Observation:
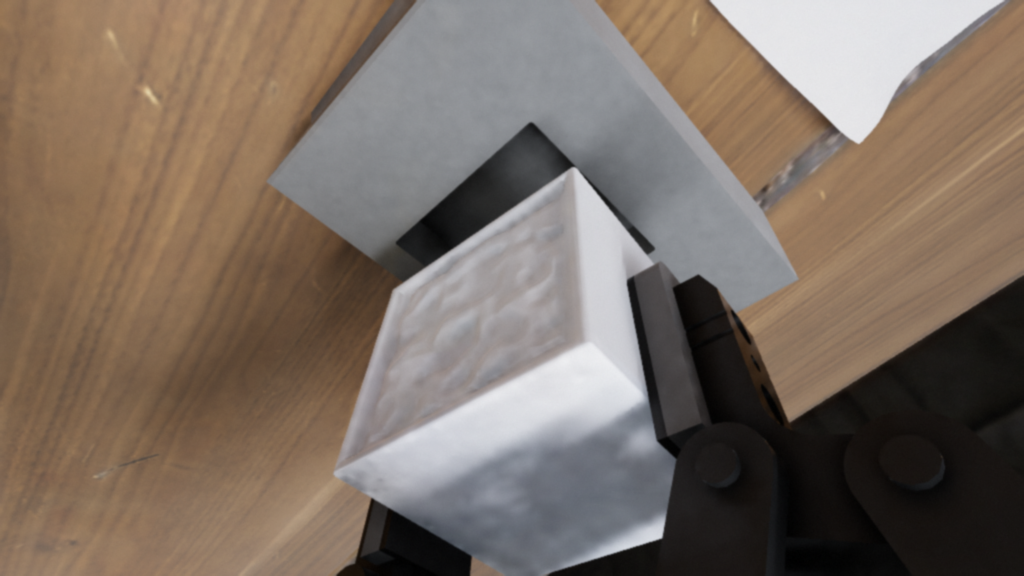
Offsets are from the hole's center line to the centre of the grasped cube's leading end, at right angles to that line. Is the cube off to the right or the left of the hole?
It's off to the right.
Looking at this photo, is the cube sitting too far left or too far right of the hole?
It's sitting too far right.
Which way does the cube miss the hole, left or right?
right
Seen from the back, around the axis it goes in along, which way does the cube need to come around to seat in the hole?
Counterclockwise
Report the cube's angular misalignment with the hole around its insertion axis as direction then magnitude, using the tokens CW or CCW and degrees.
CW 5
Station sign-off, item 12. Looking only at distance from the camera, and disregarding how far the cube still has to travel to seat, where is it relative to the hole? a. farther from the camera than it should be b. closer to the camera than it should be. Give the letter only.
b
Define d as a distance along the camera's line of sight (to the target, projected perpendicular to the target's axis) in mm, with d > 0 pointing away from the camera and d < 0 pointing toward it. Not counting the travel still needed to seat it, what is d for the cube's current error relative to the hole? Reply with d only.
-5.9
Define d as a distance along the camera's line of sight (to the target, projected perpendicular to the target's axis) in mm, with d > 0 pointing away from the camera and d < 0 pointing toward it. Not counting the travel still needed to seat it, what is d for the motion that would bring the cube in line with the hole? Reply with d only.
5.9
